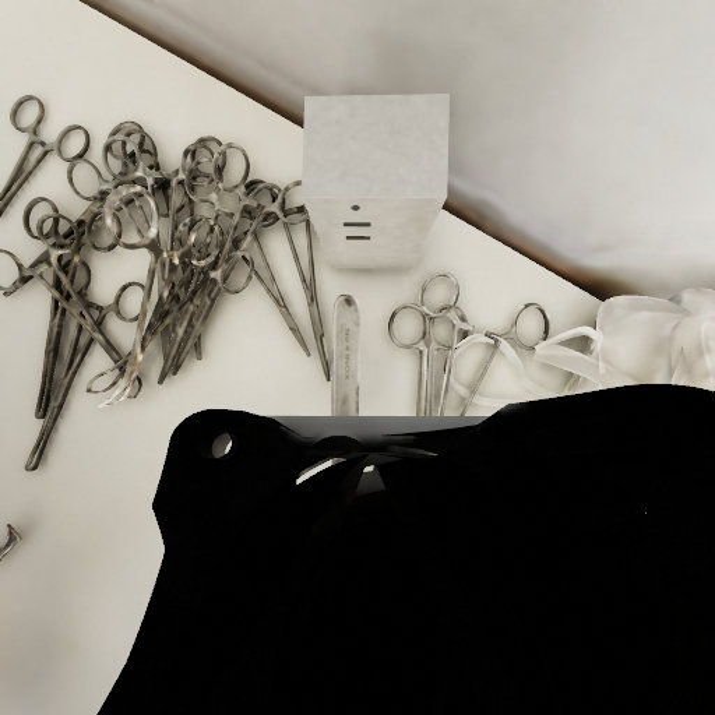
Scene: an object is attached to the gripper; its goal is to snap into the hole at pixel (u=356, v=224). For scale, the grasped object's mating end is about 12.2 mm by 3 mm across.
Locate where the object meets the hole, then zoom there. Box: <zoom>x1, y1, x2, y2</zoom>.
<zoom>240, 190, 450, 400</zoom>
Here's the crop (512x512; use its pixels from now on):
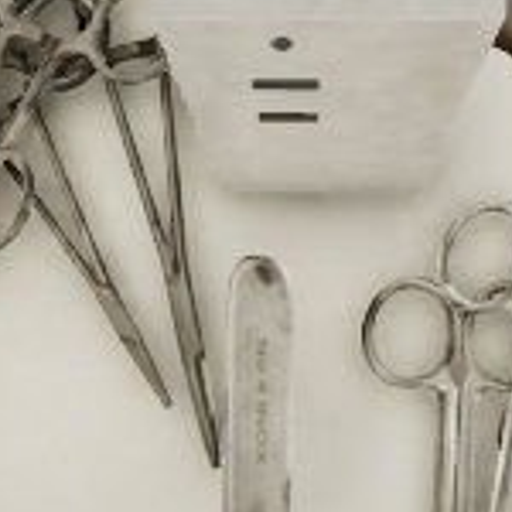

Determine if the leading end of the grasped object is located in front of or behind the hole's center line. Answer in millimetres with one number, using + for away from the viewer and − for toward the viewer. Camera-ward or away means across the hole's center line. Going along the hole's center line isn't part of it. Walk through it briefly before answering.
Leading end at (260, 258), hole at (285, 84)
Gap along the axis ≈ 34.1 mm
Pushed straight in, it lands at (265, 76)
Its miss has a component of 7.6 px toward the viewer
Scale that way ≈ 2.88 px/mm
Offset = 7.6 / 2.88 = 2.6 mm
=> -2.6

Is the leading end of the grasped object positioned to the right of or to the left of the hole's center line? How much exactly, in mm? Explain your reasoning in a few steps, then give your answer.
Leading end at (260, 258), hole at (285, 84)
Gap along the axis ≈ 34.1 mm
Pushed straight in, it lands at (265, 76)
Its miss has a component of 19.6 px to the left
Scale that way ≈ 5.29 px/mm
Offset = 19.6 / 5.29 = 3.7 mm
=> Left, 3.7 mm

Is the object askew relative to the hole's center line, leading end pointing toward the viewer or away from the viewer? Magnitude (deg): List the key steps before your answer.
If it were straight, the object would be seen about 76° from end-on
It's seen about 71° from end-on
Its back end leans 76 - 71 = 5° toward the viewer, so its leading end points away from the viewer
=> Away, 5°

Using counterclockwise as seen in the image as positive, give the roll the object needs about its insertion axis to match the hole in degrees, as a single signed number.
18

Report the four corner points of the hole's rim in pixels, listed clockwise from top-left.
(249, 78), (319, 79), (319, 90), (252, 90)

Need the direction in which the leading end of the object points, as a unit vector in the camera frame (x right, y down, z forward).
[0.01, -1.00, 0.09]

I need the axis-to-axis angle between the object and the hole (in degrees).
5°
